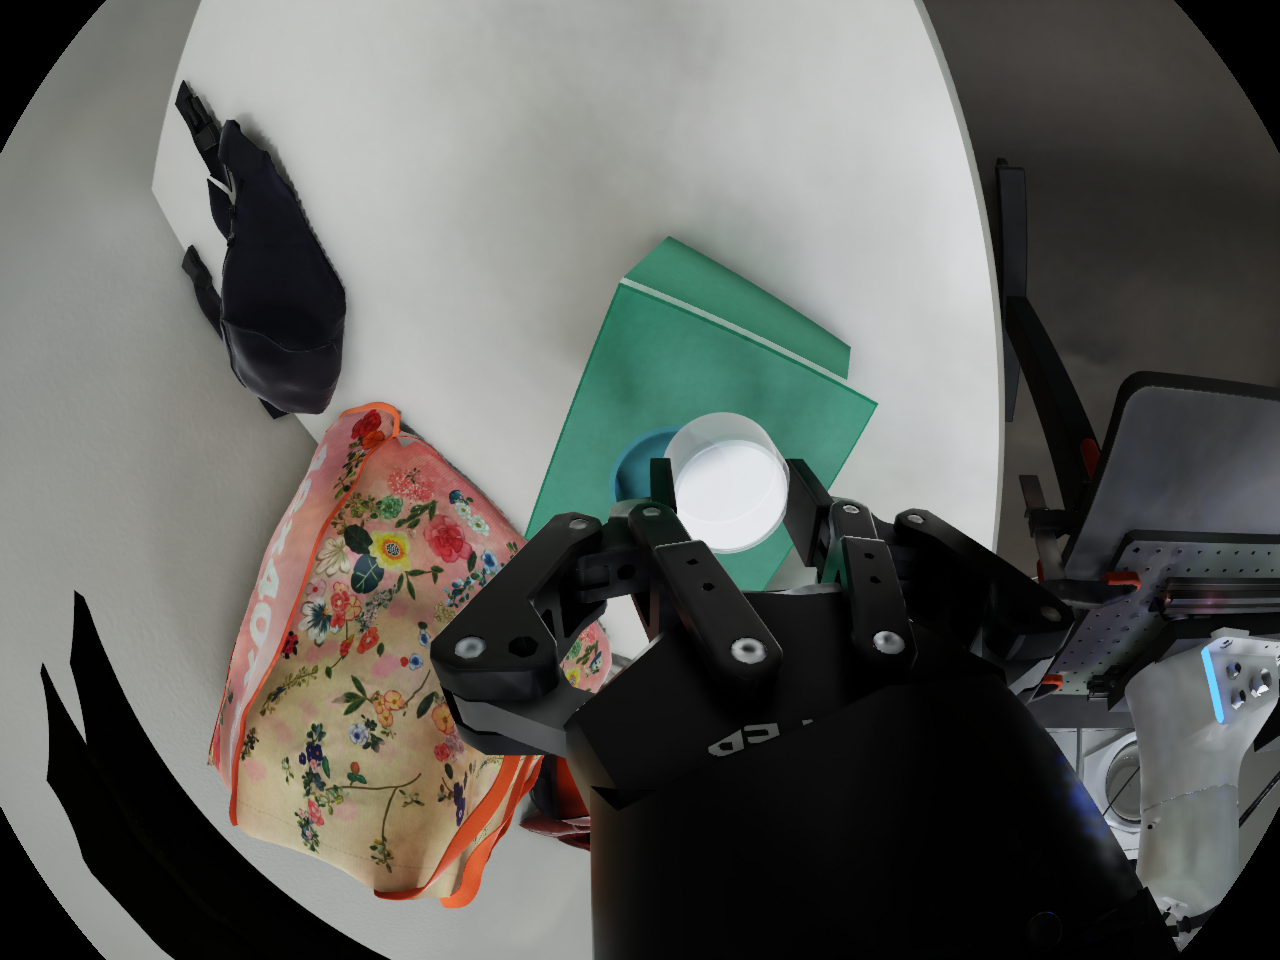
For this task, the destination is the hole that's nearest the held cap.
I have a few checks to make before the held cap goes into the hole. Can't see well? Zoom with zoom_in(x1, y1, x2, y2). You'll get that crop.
zoom_in(500, 320, 810, 630)
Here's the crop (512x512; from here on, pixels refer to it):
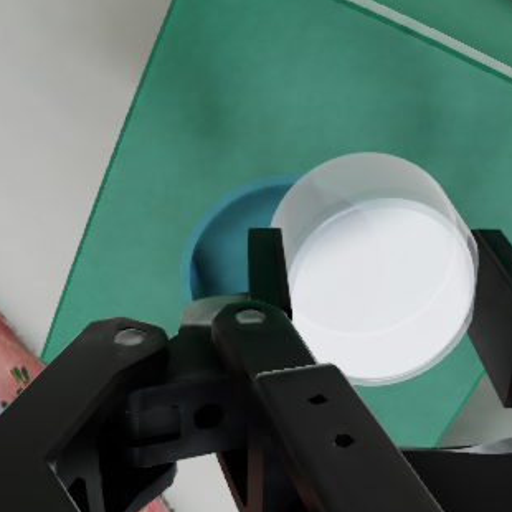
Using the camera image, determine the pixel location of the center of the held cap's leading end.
[363, 248]
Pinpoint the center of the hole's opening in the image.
[286, 276]
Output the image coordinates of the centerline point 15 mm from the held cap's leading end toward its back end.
[373, 272]
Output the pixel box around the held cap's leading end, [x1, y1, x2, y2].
[267, 152, 457, 336]
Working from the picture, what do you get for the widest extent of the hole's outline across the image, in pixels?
195
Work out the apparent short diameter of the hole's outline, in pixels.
174
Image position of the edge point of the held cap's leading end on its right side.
[457, 226]
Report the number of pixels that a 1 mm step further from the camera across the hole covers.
3.7
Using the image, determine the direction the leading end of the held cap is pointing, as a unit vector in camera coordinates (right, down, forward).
[0.00, -0.37, 0.93]
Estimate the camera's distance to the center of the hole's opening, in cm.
19.6 cm
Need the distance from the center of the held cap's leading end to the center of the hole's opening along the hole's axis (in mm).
3.7
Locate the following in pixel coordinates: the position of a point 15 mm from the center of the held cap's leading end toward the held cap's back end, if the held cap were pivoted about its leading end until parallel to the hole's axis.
[372, 277]
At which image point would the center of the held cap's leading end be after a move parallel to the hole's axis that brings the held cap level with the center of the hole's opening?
[361, 241]
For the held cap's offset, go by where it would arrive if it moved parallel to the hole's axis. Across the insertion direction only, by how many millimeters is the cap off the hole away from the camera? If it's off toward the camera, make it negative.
-5.0 mm
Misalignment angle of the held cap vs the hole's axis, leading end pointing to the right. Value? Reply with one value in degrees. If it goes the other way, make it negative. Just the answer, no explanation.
-1
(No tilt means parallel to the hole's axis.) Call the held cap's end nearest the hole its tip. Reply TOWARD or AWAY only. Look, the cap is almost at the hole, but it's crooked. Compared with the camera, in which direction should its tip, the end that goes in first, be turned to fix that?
TOWARD
